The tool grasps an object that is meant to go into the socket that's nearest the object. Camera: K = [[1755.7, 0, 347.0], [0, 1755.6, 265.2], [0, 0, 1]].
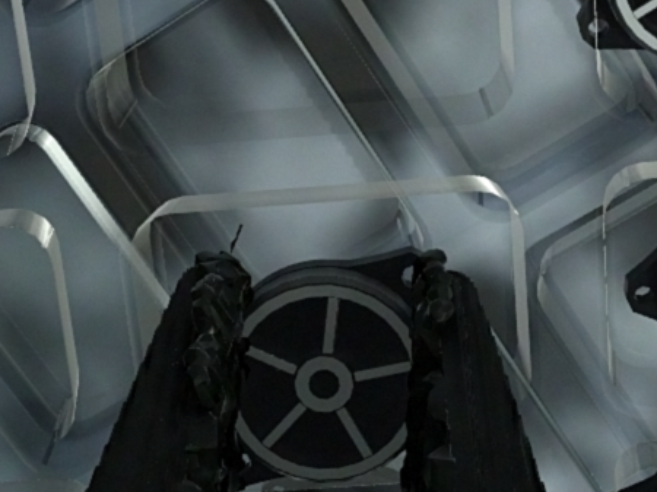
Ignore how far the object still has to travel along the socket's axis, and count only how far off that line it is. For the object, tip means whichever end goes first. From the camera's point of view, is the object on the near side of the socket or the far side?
The near side.
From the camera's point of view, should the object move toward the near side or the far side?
Toward the far side.
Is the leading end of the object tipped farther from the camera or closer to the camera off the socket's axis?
farther
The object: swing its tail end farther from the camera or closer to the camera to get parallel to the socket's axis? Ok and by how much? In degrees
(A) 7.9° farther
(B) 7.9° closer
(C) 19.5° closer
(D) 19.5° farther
A
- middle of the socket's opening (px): (331, 321)
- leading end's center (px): (326, 363)
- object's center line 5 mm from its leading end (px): (324, 378)
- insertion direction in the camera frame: [0.03, -0.35, 0.94]
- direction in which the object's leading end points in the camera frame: [0.02, -0.22, 0.98]
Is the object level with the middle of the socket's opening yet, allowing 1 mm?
no
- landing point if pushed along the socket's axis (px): (337, 254)
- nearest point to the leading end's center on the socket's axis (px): (320, 439)
